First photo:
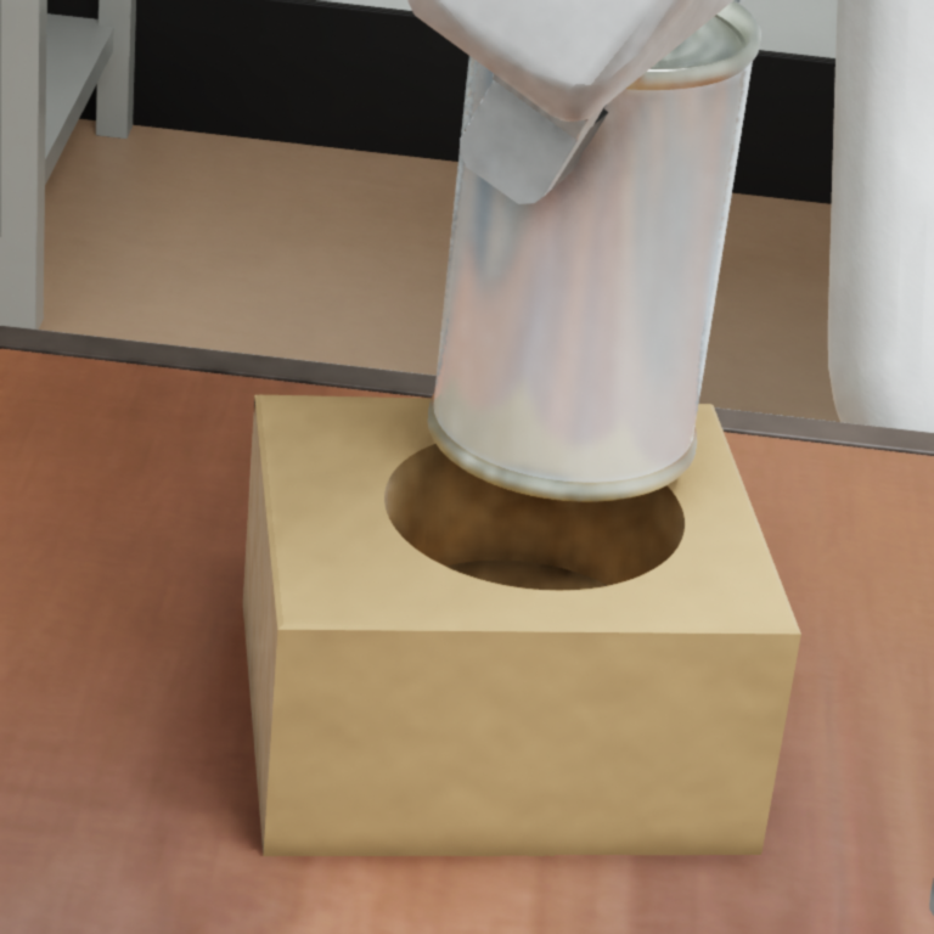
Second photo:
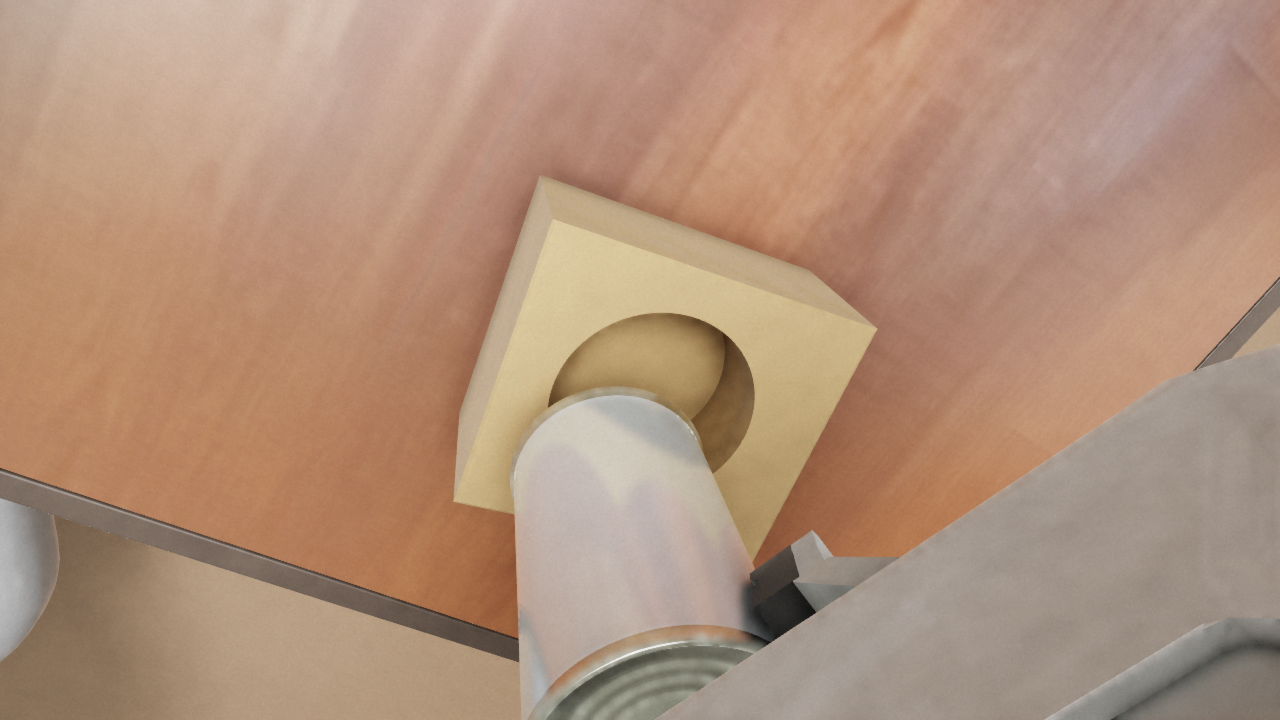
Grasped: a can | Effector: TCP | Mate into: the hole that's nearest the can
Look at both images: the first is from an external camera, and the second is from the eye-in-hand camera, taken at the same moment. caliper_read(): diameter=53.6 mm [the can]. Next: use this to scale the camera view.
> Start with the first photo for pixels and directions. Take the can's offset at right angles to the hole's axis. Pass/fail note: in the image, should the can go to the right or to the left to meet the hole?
To the left
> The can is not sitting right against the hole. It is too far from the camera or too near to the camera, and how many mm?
Too far from the camera, by 19.6 mm.
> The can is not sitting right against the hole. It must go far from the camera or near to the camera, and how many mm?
Near to the camera, by 19.6 mm.
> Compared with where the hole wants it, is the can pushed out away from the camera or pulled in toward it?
Pushed out
